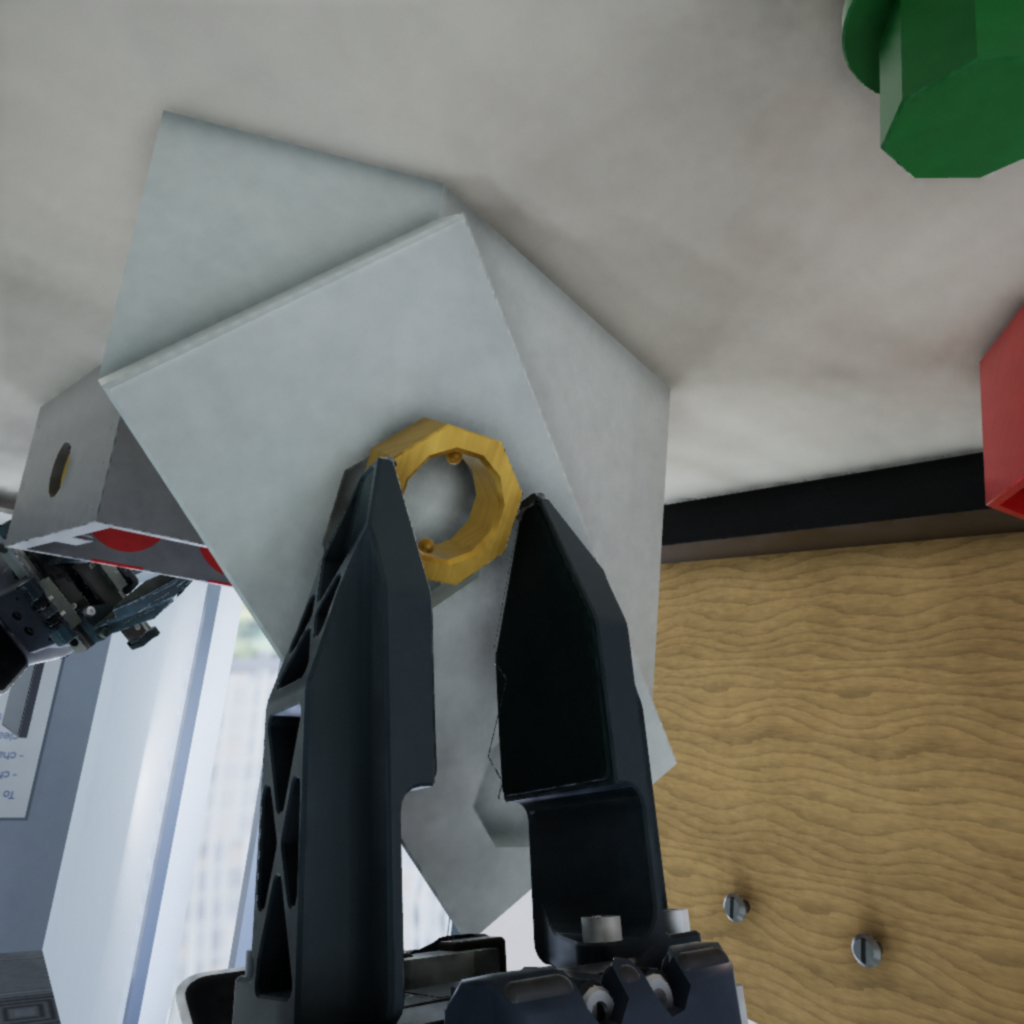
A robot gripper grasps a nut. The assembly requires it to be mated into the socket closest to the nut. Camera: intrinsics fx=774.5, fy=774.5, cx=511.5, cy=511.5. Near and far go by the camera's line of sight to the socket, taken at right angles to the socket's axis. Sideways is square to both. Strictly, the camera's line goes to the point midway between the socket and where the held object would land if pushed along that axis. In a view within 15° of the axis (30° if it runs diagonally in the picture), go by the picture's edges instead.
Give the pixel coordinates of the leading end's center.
(428, 495)
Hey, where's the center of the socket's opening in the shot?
(415, 527)
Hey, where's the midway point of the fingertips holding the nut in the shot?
(443, 485)
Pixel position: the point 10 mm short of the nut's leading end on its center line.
(453, 507)
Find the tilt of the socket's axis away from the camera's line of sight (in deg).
27.1°
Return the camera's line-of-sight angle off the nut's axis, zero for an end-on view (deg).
28.5°
